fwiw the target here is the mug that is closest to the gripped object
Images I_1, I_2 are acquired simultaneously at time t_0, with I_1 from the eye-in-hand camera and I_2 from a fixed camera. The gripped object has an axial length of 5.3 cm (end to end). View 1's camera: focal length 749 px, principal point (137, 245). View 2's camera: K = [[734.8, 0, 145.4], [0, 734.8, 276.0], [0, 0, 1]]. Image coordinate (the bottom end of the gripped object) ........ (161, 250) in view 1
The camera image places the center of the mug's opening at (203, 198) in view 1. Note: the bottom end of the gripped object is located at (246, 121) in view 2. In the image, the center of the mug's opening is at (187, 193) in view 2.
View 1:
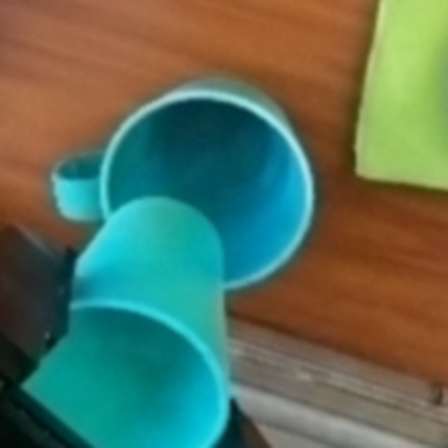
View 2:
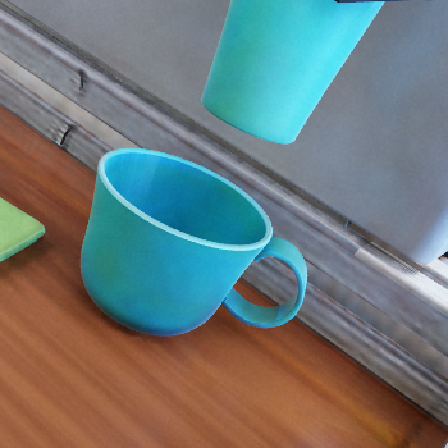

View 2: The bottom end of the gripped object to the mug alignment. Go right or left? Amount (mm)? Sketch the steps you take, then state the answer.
Leading end at (246, 121), mug at (187, 193)
Gap along the axis ≈ 27.8 mm
Pushed straight in, it lands at (209, 201)
Its miss has a component of 22.7 px right
Scale that way ≈ 3.2 px/mm
Offset = 22.7 / 3.2 = 7.1 mm
Answer: 7.1 mm left
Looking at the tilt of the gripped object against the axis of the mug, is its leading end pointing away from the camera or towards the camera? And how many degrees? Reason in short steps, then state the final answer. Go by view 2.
If it were straight, the gripped object would be seen about 75° from end-on
It's seen about 78° from end-on
Its rear end leans 78 - 75 = 3° away from the camera, so its leading end points towards the camera
Answer: 3 degrees towards
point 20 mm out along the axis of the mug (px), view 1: (193, 229)
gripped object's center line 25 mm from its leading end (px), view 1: (142, 309)
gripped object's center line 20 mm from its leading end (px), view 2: (276, 57)
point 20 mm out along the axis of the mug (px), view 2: (213, 136)
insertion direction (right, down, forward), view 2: [-0.36, 0.80, 0.49]
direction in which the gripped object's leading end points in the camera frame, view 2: [-0.36, 0.82, 0.44]
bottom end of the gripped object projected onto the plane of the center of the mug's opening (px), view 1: (178, 205)
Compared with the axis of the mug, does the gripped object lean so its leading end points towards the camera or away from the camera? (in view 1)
towards
